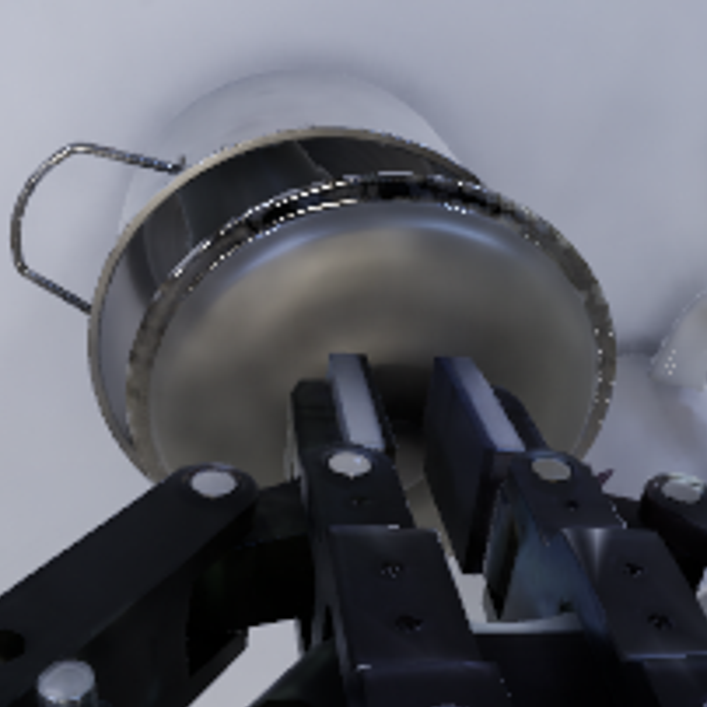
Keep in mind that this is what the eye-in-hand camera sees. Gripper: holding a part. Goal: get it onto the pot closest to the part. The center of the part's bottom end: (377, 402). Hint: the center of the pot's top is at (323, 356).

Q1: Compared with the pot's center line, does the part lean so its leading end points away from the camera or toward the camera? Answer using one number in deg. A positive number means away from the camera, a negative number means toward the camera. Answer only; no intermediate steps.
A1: -6
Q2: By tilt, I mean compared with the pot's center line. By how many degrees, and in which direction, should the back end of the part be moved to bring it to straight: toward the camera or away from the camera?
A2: 6°, toward the camera
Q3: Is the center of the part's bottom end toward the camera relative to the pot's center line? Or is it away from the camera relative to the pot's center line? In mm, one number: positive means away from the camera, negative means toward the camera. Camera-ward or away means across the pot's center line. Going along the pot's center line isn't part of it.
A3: +5.3
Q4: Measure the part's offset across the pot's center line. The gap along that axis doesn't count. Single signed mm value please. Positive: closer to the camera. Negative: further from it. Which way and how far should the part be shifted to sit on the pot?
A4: 5.3
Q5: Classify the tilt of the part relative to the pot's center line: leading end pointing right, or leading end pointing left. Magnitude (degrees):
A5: right, 2 degrees
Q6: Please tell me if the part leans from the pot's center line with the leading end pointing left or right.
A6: right
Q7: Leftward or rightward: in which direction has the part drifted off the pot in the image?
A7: Rightward
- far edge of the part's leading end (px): (413, 566)
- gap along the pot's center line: 13.2 mm
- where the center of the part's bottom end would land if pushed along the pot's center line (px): (367, 369)
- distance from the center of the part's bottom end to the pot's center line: 9.6 mm
